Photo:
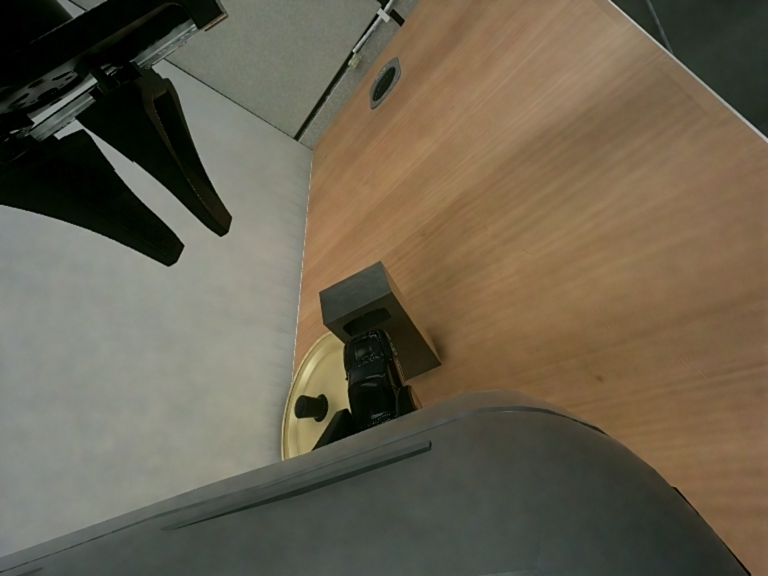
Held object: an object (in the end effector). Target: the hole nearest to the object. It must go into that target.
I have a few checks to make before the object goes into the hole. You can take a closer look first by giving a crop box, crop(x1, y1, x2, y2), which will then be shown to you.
crop(310, 260, 500, 450)
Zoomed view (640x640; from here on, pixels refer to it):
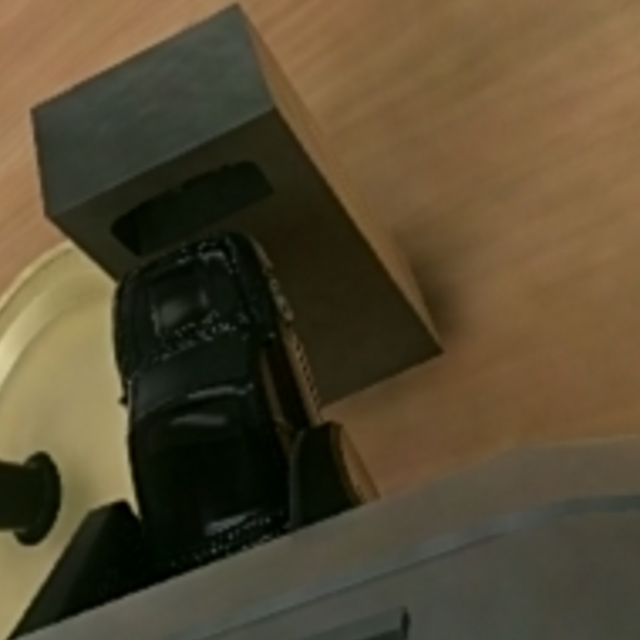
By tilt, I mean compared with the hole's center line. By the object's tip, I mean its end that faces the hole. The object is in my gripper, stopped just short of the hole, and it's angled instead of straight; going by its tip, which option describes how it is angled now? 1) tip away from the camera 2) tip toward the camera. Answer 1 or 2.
2
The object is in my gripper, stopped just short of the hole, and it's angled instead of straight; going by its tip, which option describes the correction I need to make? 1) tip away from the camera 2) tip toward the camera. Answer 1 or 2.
1
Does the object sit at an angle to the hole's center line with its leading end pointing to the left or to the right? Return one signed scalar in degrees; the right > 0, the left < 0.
-1
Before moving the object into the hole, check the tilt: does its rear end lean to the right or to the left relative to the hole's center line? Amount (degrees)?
1° right
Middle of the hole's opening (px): (190, 207)
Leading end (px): (181, 252)
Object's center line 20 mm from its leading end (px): (208, 360)
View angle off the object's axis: 61°
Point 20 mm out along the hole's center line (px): (214, 300)
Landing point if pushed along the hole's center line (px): (171, 211)
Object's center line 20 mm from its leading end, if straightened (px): (204, 352)
